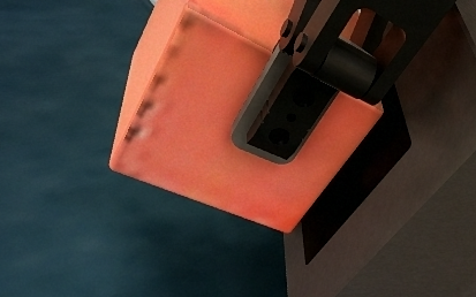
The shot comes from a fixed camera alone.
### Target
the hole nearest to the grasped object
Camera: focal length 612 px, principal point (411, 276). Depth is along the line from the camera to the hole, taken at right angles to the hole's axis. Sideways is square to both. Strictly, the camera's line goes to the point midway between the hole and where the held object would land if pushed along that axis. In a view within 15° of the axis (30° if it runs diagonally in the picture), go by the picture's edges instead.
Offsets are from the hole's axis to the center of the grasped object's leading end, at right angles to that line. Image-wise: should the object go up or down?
Down
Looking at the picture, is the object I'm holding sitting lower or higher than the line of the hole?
higher
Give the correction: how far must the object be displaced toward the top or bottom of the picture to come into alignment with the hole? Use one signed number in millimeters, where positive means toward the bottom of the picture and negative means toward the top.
+6.1 mm
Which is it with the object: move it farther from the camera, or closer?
Move it closer to the camera, 11.6 mm.
